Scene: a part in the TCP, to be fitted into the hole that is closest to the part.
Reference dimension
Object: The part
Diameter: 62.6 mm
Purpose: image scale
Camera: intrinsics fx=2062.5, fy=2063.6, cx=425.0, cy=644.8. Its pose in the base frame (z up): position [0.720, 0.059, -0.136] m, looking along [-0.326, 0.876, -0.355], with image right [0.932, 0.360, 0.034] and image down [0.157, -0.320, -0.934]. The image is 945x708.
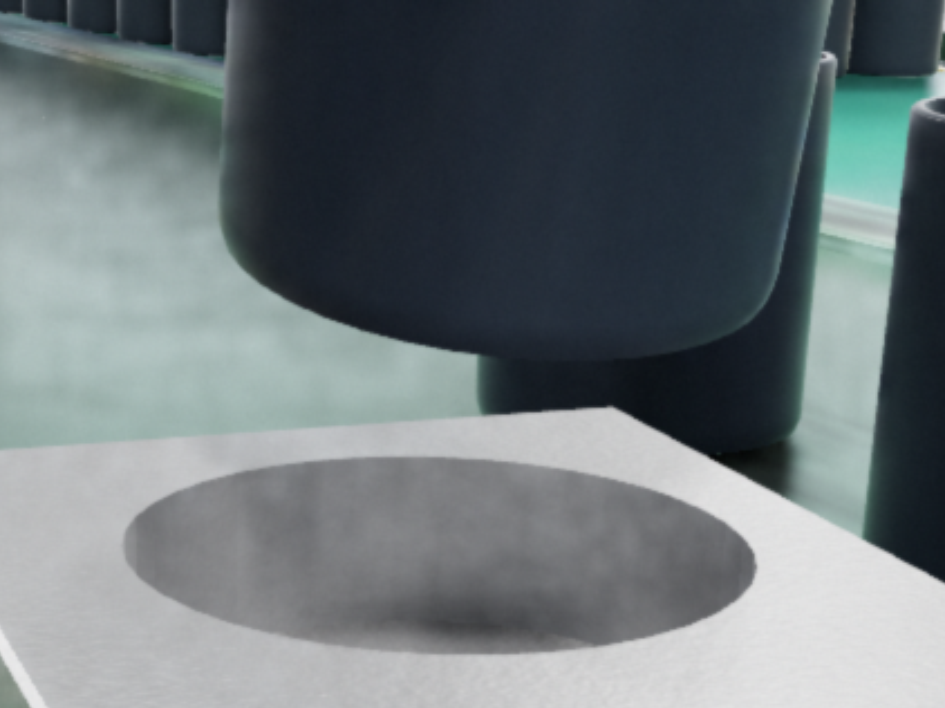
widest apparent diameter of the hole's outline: 633 px
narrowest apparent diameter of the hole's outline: 196 px
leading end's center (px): (495, 255)
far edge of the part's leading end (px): (500, 167)
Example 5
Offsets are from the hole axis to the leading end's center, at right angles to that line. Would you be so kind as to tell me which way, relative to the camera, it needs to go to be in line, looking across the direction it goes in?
Toward the camera
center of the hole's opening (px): (439, 541)
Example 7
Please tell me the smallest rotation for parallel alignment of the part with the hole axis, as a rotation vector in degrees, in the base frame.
[-8, -7, 0]
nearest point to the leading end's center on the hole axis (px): (448, 299)
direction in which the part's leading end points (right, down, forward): [-0.10, 0.85, 0.52]
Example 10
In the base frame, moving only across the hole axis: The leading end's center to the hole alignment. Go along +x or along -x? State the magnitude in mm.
4.3 mm +x
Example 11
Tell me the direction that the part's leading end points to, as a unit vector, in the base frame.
[-0.13, 0.15, -0.98]
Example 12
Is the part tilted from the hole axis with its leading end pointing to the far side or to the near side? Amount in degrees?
10° to the far side
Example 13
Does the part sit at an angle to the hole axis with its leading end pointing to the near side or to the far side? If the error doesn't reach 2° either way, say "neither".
far side
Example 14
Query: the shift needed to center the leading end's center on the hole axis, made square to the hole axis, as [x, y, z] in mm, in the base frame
[4.3, -26.3, 0.0]
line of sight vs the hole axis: 72°
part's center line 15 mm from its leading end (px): (511, 124)
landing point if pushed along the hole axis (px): (485, 474)
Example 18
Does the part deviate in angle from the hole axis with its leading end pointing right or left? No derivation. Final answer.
left
